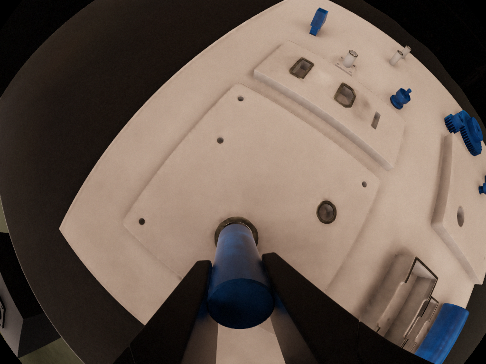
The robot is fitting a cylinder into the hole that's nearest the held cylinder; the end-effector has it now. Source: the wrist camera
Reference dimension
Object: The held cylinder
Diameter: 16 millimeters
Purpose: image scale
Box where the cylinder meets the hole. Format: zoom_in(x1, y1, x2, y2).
zoom_in(150, 210, 300, 360)
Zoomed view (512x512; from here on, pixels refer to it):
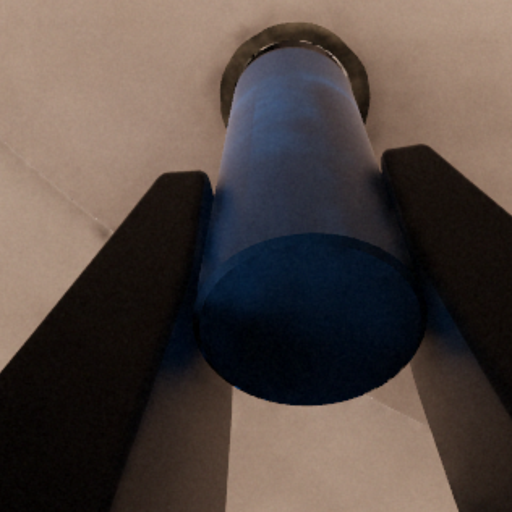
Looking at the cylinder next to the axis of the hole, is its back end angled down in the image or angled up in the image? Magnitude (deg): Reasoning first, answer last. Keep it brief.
Leading end at (293, 102)
30 mm back along its center line: (301, 207)
If it were straight, that would be at (290, 125)
The difference has a component of 83.9 px down in the image
At about 10.56 px/mm, that's 83.9 / 10.56 = 7.9 mm
Its back end leans asin(7.9 / 30) = 15° that way, so its leading end points up in the image
So: down, 15 deg
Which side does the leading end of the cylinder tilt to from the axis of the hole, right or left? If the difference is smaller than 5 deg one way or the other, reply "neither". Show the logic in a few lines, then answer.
Leading end at (293, 102)
30 mm back along its center line: (301, 207)
If it were straight, that would be at (290, 125)
The difference has a component of 10.3 px right
At about 11.02 px/mm, that's 10.3 / 11.02 = 0.9 mm
Its back end leans asin(0.9 / 30) = 2° that way, so its leading end points left
So: neither
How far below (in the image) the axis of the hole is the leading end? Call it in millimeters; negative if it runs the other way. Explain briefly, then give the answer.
Leading end at (293, 102), hole at (293, 98)
Gap along the axis ≈ 6.0 mm
Pushed straight in, it lands at (293, 99)
Its miss has a component of 0.9 px down in the image
Scale that way ≈ 6.87 px/mm
Offset = 0.9 / 6.87 = 0.1 mm
So: 0.1
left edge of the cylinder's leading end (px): (233, 102)
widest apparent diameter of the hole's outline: 120 px
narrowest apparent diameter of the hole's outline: 116 px
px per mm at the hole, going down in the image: 6.9
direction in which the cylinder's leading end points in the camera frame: [-0.06, -0.04, 1.00]
